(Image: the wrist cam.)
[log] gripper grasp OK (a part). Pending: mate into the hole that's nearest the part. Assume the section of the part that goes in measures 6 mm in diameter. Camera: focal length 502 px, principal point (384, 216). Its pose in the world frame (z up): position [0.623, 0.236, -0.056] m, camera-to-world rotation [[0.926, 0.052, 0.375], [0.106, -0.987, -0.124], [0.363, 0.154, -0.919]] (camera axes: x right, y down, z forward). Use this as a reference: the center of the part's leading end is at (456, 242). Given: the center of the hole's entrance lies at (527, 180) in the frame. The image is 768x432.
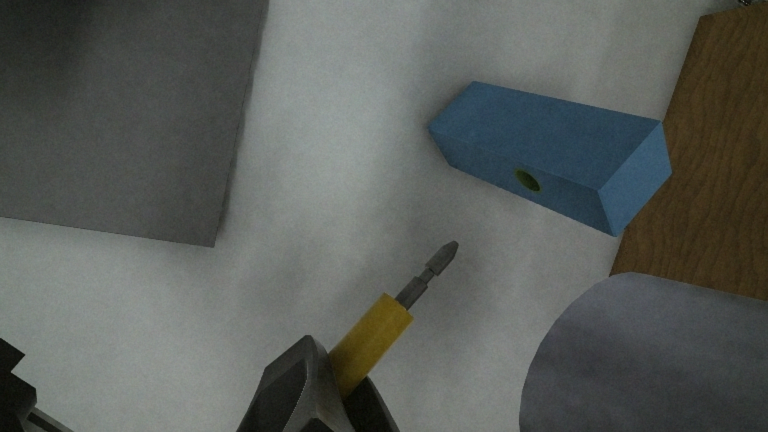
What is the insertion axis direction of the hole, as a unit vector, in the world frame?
[0.66, 0.75, 0.00]
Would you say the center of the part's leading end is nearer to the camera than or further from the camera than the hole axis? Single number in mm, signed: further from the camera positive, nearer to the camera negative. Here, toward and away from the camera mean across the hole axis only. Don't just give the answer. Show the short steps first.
Leading end at (456, 242), hole at (527, 180)
Gap along the axis ≈ 31.5 mm
Pushed straight in, it lands at (515, 178)
Its miss has a component of 6.5 px further from the camera
Scale that way ≈ 1.12 px/mm
Offset = 6.5 / 1.12 = 5.8 mm
So: 5.8
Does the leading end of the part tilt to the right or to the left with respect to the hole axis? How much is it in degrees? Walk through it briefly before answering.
Leading end at (456, 242)
50 mm back along its center line: (357, 353)
If it were straight, that would be at (355, 351)
The difference has a component of 3.1 px to the right
At about 3.09 px/mm, that's 3.1 / 3.09 = 1.0 mm
Its back end leans asin(1.0 / 50) = 1° that way, so its leading end points to the left
So: Left, 1 degree
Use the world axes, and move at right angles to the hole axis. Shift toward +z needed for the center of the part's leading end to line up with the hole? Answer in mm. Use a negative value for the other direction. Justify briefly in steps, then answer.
Move to the right ≈ 3.5 mm, along [0.65, -0.57, 0.51]
Move further from the camera ≈ -5.8 mm, along [0.38, -0.33, -0.86]
z: 3.5 × 0.51 + -5.8 × -0.86 = 6.8 mm
So: 6.8
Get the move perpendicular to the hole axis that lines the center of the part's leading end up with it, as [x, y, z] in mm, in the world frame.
[0.1, -0.1, 6.8]
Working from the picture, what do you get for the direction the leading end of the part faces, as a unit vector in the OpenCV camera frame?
[0.67, -0.71, 0.21]
